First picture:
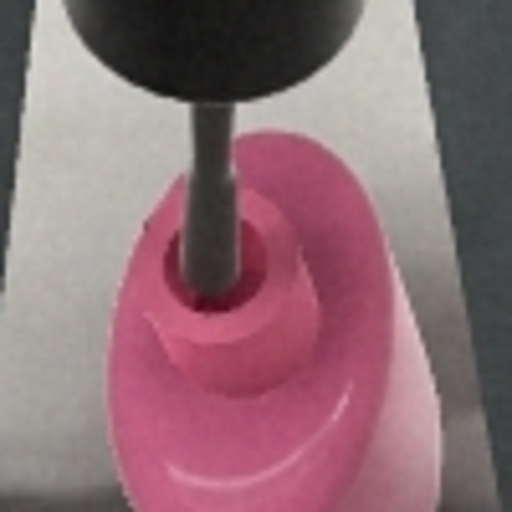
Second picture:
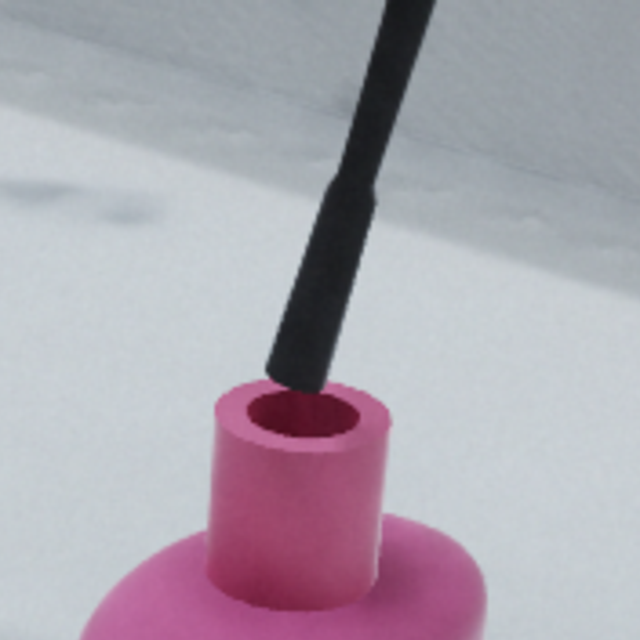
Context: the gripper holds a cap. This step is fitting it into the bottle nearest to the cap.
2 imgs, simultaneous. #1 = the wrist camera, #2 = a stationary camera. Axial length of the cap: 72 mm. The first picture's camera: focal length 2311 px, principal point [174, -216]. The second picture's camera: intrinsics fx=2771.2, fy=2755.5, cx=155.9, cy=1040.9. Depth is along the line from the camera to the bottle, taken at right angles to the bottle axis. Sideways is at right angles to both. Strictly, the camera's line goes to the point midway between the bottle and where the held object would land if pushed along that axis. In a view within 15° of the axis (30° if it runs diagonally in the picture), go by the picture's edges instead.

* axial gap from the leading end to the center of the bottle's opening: 3 mm
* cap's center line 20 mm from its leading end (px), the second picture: [392, 62]
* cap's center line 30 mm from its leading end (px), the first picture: [213, 10]
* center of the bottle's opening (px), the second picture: [303, 414]
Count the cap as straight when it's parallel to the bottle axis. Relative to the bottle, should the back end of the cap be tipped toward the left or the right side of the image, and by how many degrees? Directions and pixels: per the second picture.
Toward the left side, 12 degrees
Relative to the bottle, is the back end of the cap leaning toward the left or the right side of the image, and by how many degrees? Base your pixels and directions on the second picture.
Toward the right side, 12 degrees
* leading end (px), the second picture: [295, 377]
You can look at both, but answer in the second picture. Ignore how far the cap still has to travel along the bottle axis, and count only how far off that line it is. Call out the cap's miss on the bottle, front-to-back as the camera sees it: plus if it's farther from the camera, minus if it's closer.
-1 mm
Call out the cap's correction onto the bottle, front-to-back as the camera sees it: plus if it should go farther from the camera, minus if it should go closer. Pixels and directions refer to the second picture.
+1 mm
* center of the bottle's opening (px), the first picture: [215, 263]
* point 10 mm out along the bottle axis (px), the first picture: [188, 204]
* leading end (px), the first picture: [210, 268]
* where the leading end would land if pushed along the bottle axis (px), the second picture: [291, 422]
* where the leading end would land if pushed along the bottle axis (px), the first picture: [218, 284]
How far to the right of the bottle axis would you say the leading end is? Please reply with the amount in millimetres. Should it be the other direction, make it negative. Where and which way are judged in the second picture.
-1
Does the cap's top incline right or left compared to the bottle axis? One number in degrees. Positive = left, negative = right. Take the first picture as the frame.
-12
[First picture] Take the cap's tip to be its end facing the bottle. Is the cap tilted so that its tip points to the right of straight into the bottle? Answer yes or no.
no
